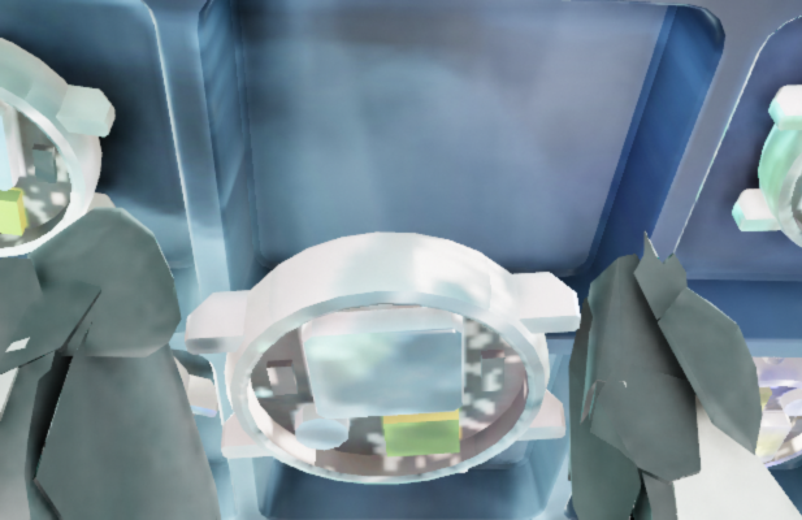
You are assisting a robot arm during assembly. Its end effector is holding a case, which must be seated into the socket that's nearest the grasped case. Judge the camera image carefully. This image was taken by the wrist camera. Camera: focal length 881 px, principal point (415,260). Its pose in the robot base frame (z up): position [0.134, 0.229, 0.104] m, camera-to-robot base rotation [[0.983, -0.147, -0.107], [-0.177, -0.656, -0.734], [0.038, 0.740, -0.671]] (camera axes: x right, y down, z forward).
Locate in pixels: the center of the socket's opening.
(444,198)
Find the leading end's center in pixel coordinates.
(387,335)
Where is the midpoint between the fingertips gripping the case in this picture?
(385,306)
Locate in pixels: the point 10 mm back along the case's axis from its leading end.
(389,402)
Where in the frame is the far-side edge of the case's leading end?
(395,422)
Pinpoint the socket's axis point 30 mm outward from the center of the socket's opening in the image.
(460,376)
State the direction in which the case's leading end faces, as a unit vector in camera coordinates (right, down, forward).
[-0.05, -0.70, 0.72]
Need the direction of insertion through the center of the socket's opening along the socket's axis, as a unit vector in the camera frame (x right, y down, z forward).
[-0.04, -0.74, 0.67]
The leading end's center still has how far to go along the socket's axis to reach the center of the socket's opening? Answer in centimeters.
2.36 cm
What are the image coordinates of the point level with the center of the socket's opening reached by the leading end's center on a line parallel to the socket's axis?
(384,200)
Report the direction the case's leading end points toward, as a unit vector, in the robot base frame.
[-0.02, -0.06, -1.00]
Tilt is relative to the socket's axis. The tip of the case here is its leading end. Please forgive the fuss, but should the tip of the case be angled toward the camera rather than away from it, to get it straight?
Yes
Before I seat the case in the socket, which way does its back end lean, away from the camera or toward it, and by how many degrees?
Toward the camera, by 4 degrees.
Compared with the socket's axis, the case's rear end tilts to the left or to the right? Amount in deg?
1 degree right
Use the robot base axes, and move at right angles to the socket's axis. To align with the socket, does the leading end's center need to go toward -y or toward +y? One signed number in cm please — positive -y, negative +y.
0.14
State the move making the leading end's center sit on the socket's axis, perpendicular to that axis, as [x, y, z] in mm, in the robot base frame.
[8.3, -1.4, 0.0]
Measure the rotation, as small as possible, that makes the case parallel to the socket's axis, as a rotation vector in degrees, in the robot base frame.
[4, -1, 0]
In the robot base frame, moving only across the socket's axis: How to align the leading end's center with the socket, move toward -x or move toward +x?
+x
